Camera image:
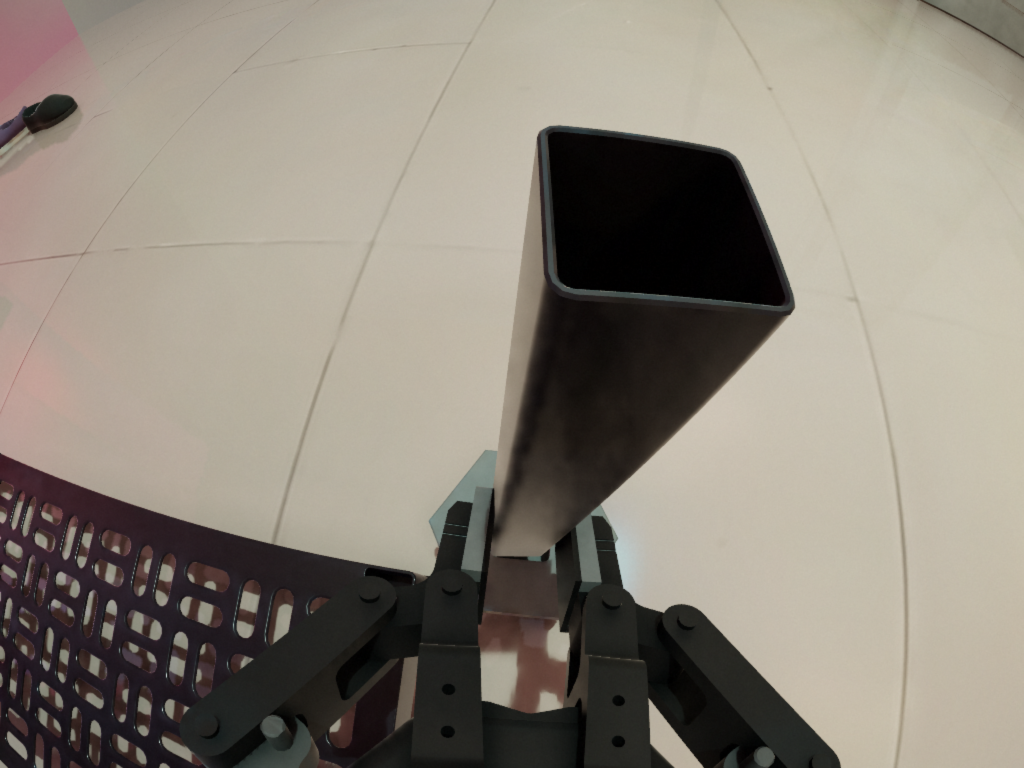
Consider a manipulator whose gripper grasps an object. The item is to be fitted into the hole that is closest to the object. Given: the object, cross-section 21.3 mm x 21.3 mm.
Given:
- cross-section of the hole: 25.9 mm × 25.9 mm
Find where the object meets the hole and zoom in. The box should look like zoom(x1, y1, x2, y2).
zoom(430, 460, 620, 650)
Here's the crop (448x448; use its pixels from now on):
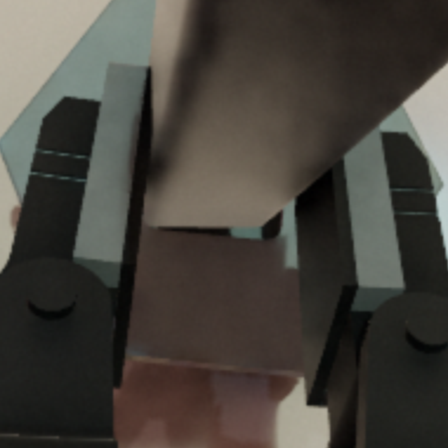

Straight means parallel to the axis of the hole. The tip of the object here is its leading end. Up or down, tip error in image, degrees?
Up 2°

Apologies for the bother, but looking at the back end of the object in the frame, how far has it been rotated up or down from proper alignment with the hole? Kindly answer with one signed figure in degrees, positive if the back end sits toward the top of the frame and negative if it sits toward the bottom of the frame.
-2°

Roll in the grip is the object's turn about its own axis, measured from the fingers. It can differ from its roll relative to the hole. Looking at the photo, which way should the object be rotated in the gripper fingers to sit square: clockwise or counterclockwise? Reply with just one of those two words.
clockwise

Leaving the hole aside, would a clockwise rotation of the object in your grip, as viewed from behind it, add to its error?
No

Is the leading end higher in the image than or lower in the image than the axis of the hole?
lower

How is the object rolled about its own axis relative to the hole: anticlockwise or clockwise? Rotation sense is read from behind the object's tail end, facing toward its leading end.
anticlockwise

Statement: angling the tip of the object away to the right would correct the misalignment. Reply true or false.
true

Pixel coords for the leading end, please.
[205, 165]

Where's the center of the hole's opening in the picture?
[217, 167]

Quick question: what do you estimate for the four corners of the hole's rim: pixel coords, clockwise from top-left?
[157, 95], [292, 107], [280, 240], [141, 227]

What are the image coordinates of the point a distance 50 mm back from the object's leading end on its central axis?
[234, 105]

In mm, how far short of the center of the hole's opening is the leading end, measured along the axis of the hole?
Unclear when looking along the axis: about 17 to 40 mm. A side view would help.

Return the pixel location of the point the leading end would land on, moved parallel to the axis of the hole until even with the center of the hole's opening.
[209, 188]
